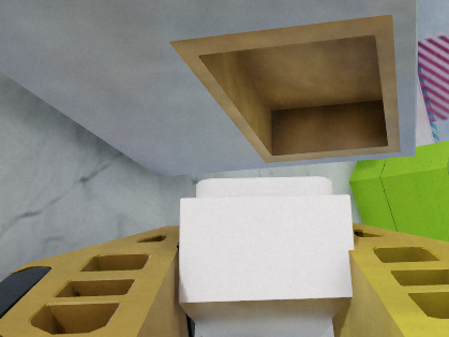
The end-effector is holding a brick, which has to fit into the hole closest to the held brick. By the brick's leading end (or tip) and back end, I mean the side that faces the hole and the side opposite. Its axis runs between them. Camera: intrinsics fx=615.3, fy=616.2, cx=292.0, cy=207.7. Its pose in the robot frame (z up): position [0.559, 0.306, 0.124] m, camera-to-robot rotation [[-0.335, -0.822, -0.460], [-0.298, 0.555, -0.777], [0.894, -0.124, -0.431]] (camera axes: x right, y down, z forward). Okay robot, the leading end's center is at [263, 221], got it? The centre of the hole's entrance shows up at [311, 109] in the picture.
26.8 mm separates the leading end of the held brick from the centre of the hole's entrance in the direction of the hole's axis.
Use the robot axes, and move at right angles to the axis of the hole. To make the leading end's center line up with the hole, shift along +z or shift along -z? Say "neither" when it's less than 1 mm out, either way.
+z
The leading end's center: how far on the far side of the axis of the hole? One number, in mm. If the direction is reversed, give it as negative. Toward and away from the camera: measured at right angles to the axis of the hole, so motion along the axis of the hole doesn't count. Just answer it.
2.2
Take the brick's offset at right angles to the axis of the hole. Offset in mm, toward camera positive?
-2.2 mm
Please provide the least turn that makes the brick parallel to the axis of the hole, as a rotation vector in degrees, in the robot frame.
[-2, -2, 4]
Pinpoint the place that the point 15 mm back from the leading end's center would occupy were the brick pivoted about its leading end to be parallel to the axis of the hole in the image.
[264, 284]
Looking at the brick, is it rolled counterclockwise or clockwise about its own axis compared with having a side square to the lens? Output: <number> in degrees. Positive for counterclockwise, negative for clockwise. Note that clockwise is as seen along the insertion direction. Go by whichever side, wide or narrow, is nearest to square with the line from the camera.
-1.2
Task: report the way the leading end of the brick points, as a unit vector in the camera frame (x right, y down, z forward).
[-0.04, -0.95, 0.31]
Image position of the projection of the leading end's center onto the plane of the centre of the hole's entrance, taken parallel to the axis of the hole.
[261, 114]
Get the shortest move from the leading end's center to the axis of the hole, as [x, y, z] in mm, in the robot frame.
[-2.5, -2.5, 12.0]
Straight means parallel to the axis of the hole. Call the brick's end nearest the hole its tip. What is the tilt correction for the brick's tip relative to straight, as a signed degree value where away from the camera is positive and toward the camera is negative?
-5.0°
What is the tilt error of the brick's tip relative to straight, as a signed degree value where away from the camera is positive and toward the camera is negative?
+5.0°
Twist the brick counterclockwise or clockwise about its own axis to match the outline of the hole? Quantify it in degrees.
counterclockwise, 14.2 degrees
